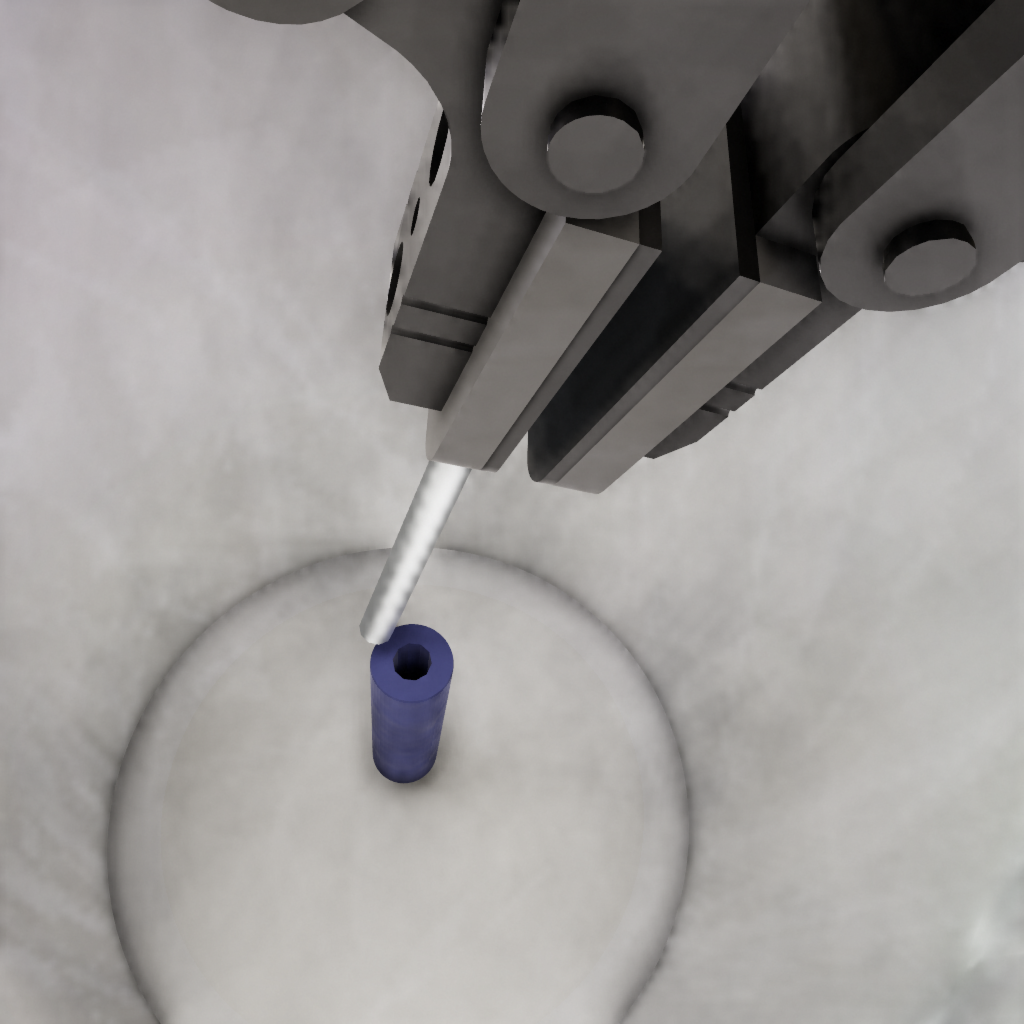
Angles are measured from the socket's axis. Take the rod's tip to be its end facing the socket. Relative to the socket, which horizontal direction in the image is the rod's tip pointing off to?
Left

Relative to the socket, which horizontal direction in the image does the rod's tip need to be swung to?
Right

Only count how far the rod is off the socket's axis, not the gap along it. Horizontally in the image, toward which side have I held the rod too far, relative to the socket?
The left.

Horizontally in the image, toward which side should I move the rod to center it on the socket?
The right.

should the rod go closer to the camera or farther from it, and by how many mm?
closer to the camera, 4.5 mm

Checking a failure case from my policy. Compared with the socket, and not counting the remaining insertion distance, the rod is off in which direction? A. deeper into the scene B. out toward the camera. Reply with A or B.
A

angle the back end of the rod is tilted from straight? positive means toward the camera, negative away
-9°

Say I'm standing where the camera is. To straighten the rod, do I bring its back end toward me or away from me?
Toward

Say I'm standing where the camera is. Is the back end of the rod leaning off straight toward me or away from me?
Away
